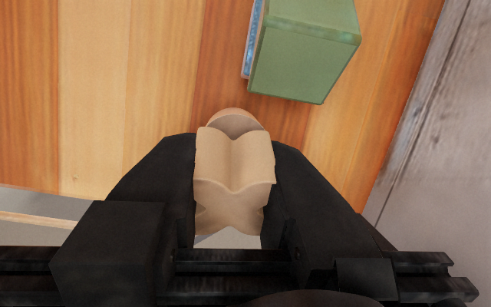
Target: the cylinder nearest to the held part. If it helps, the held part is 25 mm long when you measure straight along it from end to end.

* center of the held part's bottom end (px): [231, 156]
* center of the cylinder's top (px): [234, 151]
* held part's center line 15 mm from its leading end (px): [231, 185]
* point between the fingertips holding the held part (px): [231, 165]
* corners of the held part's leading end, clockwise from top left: [197, 125], [270, 130], [260, 182], [198, 179]
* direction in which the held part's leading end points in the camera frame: [-0.05, -0.61, 0.79]
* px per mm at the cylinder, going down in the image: 2.5
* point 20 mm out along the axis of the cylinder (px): [235, 167]
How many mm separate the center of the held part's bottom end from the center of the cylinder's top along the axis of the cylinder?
Unclear when looking along the axis: roughly 0 to 11 mm. A look from the side would help.
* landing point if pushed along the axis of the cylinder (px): [231, 152]
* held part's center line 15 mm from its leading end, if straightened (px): [232, 169]
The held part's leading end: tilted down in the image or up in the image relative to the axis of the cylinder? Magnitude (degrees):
22.5° up
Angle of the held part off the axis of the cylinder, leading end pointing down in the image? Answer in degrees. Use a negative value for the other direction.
-22.5
